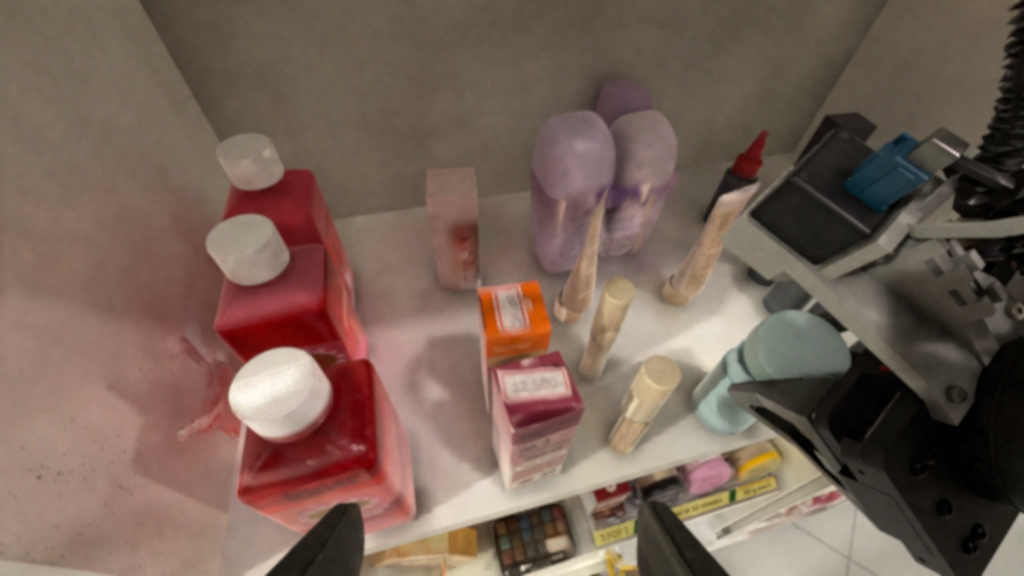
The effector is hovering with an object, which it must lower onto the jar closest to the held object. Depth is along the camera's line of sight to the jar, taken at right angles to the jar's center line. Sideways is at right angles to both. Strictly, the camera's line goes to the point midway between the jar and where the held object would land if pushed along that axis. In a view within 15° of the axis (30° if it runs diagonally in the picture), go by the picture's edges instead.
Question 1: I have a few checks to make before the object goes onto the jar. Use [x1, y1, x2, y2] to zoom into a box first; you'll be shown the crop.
[680, 270, 900, 490]
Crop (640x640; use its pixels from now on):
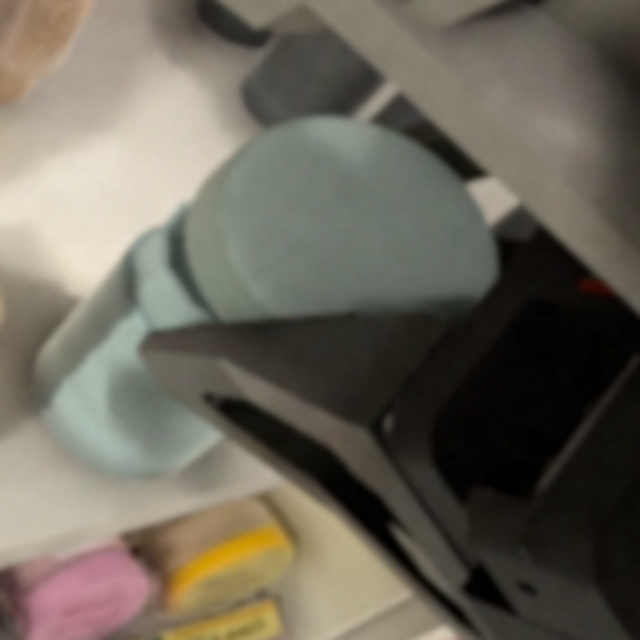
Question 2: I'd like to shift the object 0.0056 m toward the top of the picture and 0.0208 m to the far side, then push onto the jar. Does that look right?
Not yet. Tilt the object's rear end 6 degrees toward the top of the picture and 14 degrees to the far side, pivoting on its bottom. Then make that move, and slide it straight on.
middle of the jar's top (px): (249, 269)
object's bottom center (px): (310, 258)
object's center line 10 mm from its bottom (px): (339, 242)
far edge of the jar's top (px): (296, 225)
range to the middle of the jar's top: 29.7 cm
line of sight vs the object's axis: 31 degrees
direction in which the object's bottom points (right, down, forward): [0.11, 0.43, 0.90]
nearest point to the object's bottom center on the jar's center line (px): (342, 178)
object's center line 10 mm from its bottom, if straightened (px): (342, 228)
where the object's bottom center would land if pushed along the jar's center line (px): (216, 345)
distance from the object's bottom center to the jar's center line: 0.0215 m
